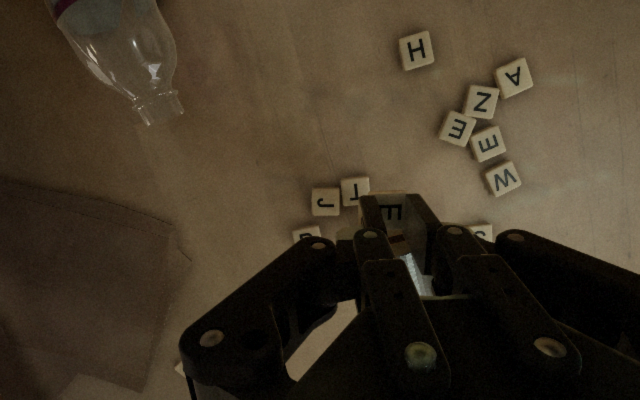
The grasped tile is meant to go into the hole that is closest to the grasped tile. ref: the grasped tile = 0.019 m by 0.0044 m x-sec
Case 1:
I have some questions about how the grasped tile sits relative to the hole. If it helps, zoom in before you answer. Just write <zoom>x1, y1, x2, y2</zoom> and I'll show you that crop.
<zoom>340, 180, 460, 300</zoom>
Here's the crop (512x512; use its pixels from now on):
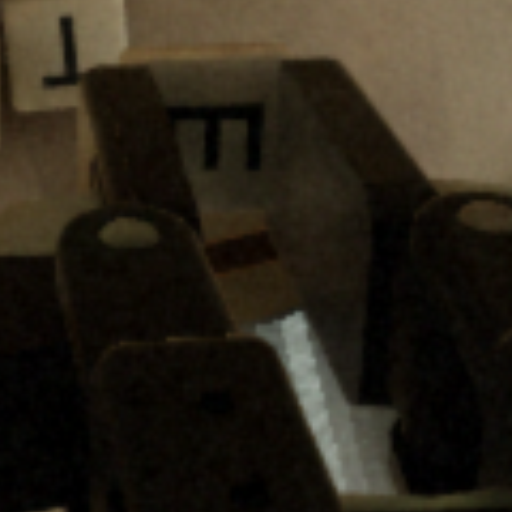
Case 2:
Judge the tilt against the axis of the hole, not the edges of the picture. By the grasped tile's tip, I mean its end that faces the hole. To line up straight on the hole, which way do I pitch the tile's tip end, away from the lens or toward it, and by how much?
Toward the lens, 6.7°
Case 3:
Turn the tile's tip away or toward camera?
toward
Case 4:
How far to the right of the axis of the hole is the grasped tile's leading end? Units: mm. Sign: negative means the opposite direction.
+0.3
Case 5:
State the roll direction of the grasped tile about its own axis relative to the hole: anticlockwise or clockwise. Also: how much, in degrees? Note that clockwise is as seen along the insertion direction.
clockwise, 0.4 degrees
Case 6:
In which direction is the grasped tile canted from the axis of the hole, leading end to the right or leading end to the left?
left
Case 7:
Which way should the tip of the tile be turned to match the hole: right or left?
Right
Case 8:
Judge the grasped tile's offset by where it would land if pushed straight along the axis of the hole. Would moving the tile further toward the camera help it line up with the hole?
No
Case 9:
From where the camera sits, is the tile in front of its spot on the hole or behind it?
in front
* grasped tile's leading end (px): (202, 207)
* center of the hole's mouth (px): (212, 259)
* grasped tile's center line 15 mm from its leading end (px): (206, 84)
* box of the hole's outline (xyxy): [111, 219, 321, 299]
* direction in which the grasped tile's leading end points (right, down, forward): [0.04, 0.93, 0.36]
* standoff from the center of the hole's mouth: 10.6 mm
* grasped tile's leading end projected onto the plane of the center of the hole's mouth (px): (224, 291)
